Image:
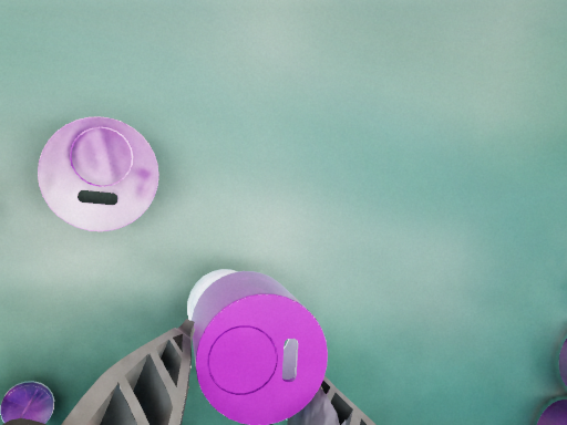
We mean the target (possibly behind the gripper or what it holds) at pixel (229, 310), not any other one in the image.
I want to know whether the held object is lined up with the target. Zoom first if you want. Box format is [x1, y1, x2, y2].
[100, 195, 330, 425]
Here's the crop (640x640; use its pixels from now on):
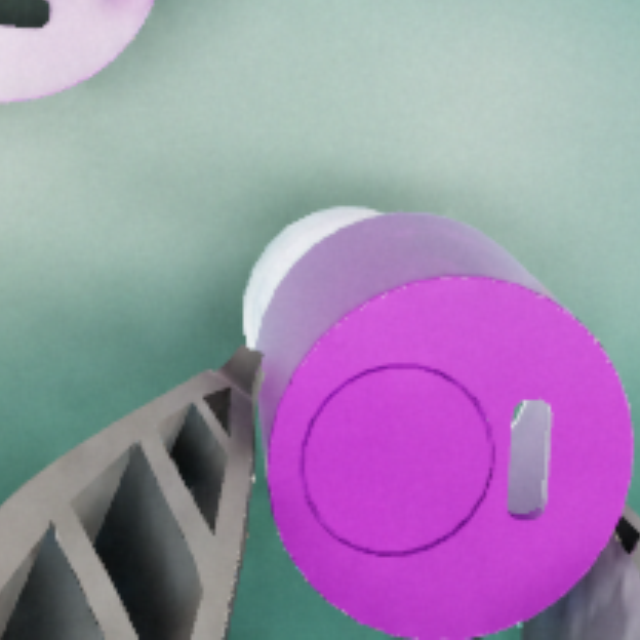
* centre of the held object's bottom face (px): (403, 357)
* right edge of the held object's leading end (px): (547, 351)
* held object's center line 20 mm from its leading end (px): (435, 420)
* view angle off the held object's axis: 16.2°
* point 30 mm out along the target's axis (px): (440, 385)
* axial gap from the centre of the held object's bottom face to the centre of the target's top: 23 mm
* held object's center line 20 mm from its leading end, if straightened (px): (468, 410)
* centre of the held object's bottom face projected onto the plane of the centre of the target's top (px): (347, 311)

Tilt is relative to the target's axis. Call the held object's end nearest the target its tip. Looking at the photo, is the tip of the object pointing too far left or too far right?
It's pointing too far right.

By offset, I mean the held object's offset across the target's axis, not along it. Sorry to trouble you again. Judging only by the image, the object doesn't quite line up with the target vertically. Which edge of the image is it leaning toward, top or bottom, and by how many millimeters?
Top, 1 mm

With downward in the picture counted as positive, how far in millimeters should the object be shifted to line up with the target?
+1 mm

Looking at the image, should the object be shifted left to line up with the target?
No

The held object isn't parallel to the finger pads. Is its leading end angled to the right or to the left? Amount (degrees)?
0.6° right
